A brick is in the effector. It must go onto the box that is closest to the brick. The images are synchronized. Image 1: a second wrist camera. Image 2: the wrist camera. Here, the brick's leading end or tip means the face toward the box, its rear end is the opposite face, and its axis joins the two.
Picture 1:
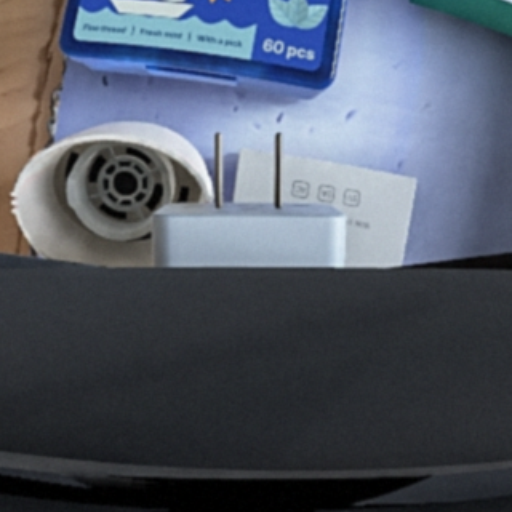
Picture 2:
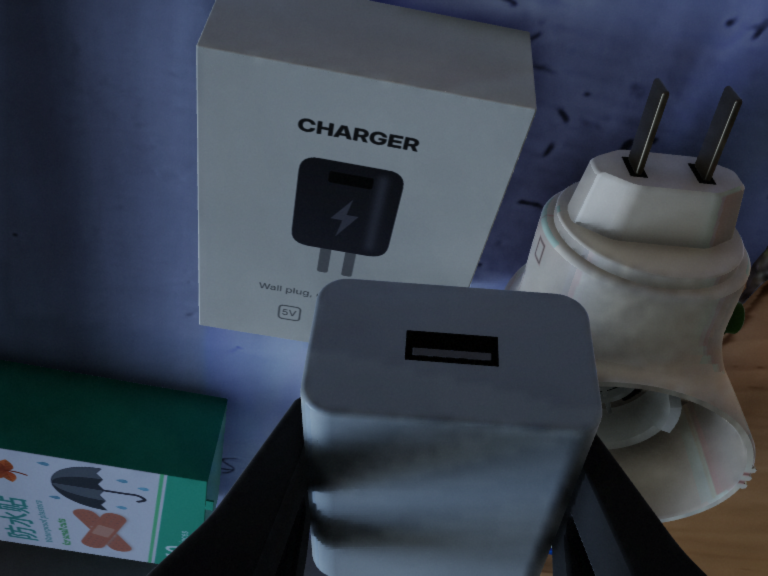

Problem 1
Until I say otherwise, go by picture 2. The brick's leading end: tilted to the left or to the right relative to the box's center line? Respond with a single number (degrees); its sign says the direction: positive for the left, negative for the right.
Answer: 0
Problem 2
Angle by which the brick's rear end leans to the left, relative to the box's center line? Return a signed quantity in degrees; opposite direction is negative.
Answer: 0
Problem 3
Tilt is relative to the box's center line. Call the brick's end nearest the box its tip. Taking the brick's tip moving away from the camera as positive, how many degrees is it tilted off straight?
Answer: 3°
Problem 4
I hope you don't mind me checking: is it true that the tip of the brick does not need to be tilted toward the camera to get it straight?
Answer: No
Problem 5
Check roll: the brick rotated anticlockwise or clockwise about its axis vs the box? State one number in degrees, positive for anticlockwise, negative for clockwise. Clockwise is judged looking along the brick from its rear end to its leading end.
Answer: +8
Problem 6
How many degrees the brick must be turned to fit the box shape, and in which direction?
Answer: 8° clockwise
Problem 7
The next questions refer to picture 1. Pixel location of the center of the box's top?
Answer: (312, 278)
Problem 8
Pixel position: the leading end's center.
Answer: (247, 299)
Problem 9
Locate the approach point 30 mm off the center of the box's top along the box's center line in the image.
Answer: (327, 301)
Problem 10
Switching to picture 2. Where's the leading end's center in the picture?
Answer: (439, 383)
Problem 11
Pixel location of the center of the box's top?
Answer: (341, 234)
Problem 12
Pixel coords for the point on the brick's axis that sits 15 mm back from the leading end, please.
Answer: (437, 460)
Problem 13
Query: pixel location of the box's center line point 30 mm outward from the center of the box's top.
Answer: (321, 359)
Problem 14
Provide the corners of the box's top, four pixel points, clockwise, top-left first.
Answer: (194, 43), (539, 108), (441, 365), (197, 325)
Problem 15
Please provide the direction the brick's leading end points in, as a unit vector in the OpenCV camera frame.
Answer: [0.07, -0.71, 0.70]
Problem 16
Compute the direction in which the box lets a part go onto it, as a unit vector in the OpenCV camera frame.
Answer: [0.07, -0.75, 0.66]
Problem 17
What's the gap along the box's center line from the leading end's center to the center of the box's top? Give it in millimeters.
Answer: 32.3 mm
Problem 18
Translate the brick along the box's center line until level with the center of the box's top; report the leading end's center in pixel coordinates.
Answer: (444, 246)
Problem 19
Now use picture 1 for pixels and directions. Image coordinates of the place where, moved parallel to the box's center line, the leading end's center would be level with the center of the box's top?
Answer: (247, 274)
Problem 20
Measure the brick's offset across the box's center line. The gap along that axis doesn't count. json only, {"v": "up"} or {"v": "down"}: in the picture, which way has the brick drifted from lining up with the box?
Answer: {"v": "up"}
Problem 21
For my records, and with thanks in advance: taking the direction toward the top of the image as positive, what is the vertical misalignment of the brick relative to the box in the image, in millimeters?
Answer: +1.1 mm
